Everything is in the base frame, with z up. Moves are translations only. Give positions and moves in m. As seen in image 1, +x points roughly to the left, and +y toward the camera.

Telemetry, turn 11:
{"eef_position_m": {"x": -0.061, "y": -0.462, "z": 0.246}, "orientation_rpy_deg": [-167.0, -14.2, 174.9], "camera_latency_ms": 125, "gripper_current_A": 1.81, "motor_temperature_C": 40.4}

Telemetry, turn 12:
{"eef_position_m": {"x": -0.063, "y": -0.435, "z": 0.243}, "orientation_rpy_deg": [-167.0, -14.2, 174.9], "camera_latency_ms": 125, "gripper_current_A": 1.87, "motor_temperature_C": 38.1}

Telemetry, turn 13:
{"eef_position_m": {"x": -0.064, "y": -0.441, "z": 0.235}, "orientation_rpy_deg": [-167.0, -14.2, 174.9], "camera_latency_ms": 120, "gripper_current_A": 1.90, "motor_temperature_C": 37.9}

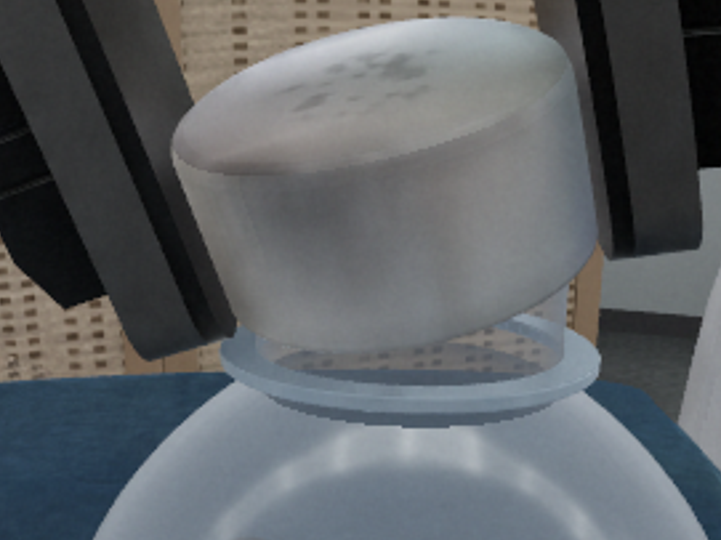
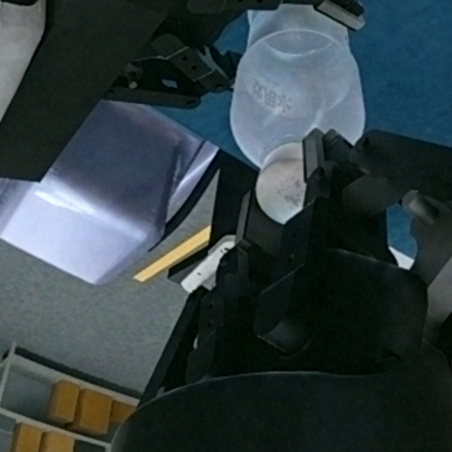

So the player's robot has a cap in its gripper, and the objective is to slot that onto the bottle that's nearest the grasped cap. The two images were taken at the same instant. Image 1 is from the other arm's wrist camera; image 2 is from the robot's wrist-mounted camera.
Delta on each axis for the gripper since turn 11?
{"x": -0.003, "y": 0.021, "z": -0.011}

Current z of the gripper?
0.235 m

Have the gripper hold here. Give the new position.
{"x": -0.064, "y": -0.441, "z": 0.235}

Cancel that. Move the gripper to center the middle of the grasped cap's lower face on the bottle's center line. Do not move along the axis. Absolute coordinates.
{"x": -0.064, "y": -0.441, "z": 0.235}
